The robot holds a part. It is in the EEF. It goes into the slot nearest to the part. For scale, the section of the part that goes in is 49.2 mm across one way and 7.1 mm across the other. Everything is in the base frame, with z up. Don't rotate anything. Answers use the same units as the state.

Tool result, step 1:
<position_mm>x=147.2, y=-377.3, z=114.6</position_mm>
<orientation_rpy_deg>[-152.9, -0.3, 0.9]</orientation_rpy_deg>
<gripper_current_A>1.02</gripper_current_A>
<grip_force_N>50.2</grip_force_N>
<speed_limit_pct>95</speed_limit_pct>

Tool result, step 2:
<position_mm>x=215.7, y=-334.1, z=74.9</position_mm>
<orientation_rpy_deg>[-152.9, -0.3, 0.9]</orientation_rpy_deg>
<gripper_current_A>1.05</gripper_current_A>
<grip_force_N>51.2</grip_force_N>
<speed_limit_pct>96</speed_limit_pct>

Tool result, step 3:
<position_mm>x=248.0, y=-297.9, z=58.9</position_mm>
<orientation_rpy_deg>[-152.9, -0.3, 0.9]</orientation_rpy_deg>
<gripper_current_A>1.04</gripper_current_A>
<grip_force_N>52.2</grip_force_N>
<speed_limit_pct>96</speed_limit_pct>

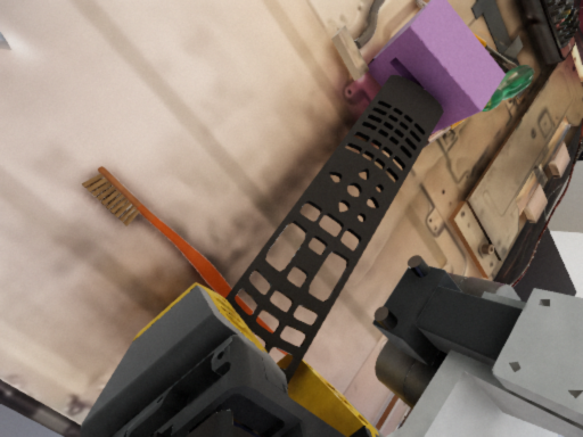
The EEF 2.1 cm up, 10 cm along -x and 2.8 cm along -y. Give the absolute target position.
x=148.0, y=-325.9, z=79.9
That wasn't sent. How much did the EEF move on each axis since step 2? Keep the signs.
x=32.3, y=36.2, z=-16.0
